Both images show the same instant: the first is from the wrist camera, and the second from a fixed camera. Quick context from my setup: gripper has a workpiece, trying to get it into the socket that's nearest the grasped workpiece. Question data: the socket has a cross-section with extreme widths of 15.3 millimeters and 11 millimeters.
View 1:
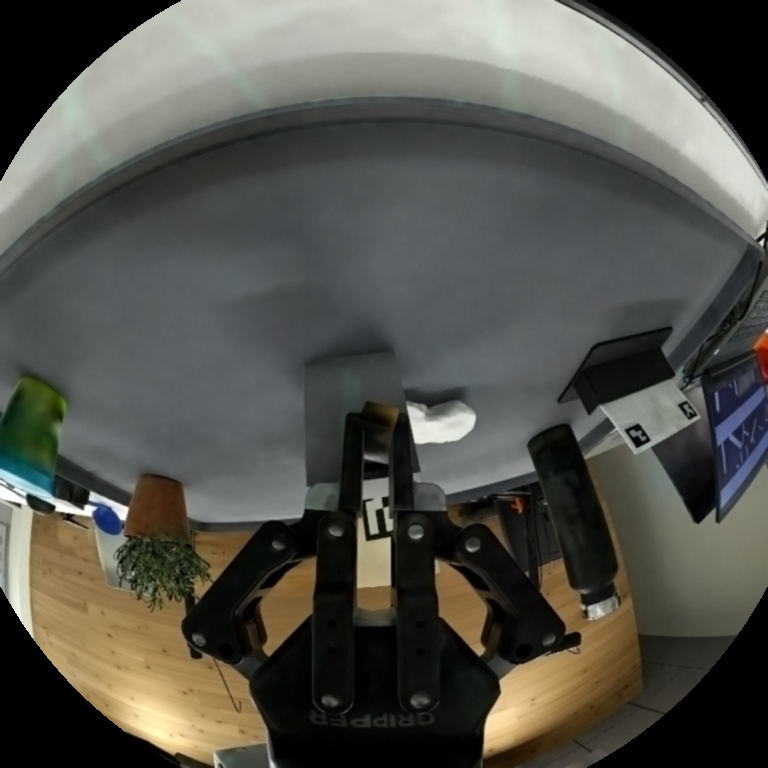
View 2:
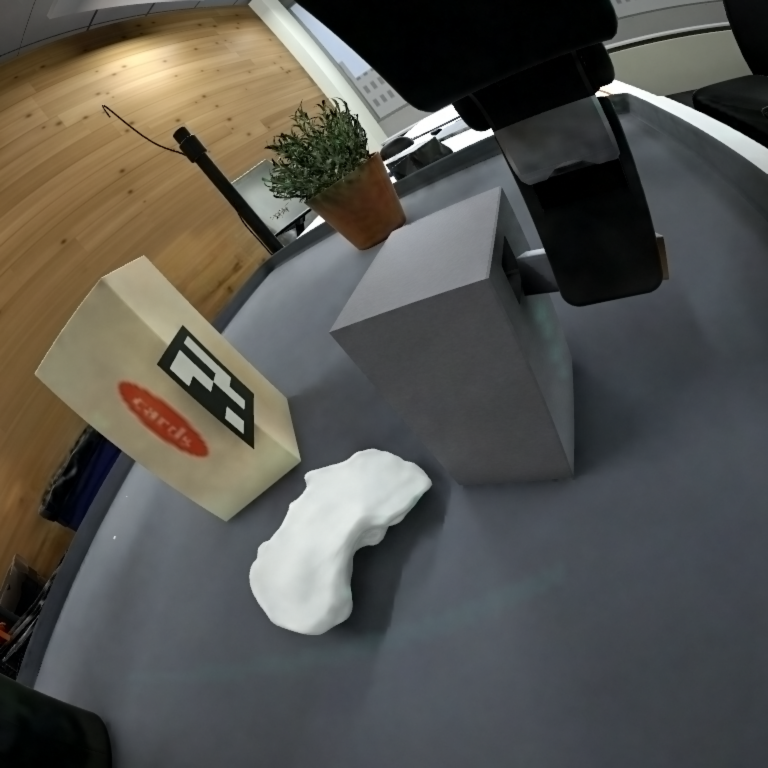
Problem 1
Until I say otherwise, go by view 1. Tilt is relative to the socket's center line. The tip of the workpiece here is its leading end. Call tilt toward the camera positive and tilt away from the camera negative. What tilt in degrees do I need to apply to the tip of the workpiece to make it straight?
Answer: -6°

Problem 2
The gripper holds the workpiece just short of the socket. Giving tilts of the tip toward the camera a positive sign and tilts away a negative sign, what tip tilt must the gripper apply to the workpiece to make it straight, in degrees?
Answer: -6°

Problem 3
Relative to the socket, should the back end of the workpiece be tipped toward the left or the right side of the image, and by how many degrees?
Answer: Toward the left side, 4 degrees

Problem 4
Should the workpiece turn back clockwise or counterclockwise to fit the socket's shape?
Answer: counterclockwise

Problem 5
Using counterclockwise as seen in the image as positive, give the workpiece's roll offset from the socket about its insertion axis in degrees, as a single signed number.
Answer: -23

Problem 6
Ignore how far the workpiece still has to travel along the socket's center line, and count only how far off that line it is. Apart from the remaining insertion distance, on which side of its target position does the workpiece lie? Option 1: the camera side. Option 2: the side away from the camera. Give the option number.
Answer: 2
